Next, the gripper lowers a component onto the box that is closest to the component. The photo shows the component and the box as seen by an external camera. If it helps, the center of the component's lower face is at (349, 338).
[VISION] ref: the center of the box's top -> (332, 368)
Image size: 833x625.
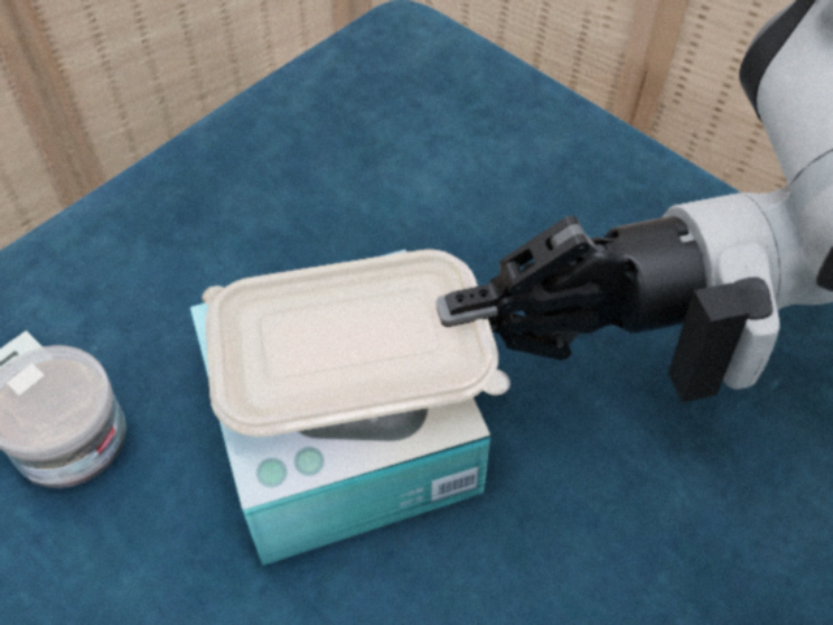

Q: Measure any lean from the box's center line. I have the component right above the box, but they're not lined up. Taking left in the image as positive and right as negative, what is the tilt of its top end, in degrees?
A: 2.2°

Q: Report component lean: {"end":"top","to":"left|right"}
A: {"end":"top","to":"left"}

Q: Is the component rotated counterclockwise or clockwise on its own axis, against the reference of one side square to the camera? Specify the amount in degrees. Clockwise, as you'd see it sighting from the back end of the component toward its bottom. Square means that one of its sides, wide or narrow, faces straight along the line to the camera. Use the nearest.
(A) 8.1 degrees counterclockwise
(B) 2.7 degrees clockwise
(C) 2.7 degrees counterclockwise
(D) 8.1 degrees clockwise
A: C

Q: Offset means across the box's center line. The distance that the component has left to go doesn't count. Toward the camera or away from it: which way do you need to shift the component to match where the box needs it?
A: Toward

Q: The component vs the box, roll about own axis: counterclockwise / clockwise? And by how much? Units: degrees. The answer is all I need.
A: clockwise, 8.9 degrees

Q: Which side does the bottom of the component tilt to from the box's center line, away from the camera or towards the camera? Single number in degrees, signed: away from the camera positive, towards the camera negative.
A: -3.6

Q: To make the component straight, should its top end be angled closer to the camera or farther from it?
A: It should be angled closer to the camera.

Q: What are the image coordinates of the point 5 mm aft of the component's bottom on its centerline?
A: (348, 333)

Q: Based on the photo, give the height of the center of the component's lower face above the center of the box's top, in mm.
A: 29.1 mm

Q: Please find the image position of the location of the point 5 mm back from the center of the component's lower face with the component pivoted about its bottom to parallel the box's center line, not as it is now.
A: (348, 333)

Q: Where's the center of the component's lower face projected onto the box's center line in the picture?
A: (330, 345)

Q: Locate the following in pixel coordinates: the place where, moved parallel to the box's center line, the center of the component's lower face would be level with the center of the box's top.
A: (350, 361)
